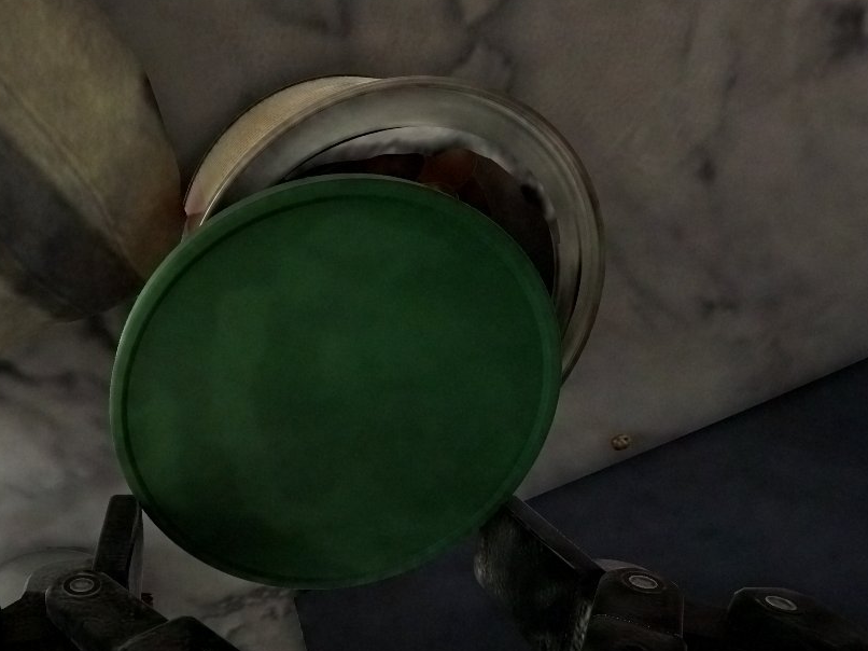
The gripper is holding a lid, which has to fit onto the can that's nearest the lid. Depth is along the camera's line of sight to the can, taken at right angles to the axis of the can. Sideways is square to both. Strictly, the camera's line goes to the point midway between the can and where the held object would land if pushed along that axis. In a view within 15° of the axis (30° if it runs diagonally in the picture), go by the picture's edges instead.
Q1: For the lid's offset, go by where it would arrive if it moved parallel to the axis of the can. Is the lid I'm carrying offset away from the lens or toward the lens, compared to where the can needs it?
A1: It's offset away from the lens.

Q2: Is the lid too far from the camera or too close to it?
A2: Too far from the camera, by 8.9 mm.

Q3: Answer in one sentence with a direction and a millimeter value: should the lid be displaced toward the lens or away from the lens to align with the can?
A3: It should be displaced 8.9 mm toward the lens.

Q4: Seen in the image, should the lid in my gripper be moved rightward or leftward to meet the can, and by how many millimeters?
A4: Rightward, 19.1 mm

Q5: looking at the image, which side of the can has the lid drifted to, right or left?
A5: left

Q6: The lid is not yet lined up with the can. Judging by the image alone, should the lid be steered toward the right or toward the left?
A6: Toward the right
